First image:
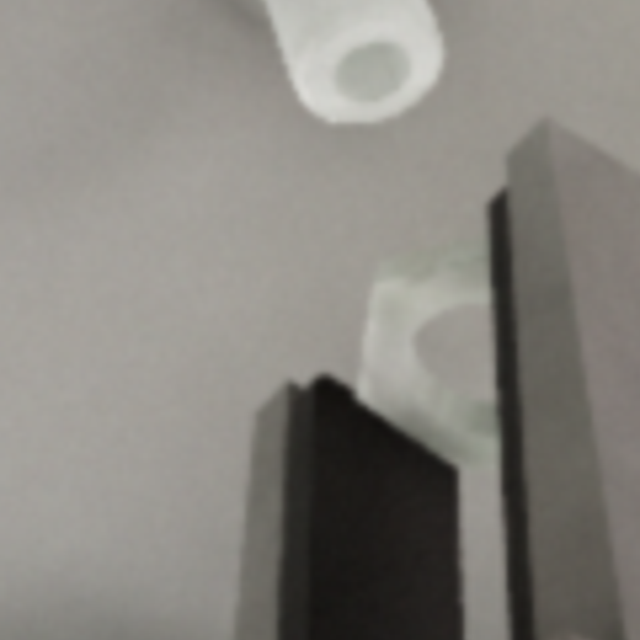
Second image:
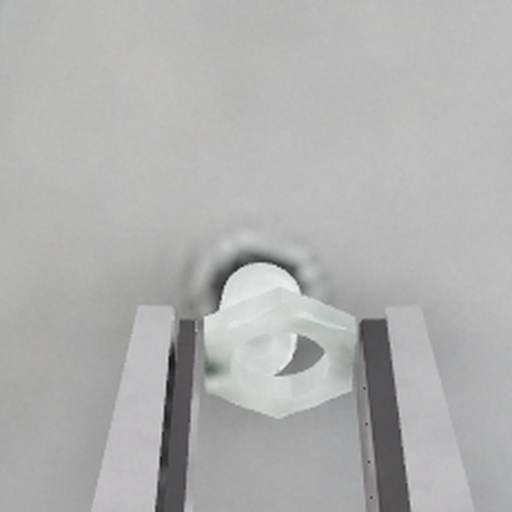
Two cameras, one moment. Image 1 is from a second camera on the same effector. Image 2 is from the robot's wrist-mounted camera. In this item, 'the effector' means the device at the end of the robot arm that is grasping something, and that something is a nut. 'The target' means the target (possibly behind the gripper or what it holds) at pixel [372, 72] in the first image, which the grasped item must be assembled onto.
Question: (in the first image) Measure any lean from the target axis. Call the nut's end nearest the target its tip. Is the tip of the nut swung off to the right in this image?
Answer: Yes.
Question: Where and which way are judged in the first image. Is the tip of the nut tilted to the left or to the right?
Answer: The tip is tilted to the right.
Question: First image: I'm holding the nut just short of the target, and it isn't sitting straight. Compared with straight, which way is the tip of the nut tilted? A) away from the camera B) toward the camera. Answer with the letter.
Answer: A
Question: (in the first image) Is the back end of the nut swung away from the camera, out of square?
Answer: No
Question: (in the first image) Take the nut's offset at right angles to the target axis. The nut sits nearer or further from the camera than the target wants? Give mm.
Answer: Further, 8.4 mm.
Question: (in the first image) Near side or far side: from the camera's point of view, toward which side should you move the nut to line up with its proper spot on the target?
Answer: Near side
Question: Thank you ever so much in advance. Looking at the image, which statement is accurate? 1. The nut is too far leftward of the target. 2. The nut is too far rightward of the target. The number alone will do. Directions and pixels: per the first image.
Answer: 2
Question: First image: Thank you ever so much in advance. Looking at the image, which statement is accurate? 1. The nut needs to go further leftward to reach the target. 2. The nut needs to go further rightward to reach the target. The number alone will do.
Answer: 1
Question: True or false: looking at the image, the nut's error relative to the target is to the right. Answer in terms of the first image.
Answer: True
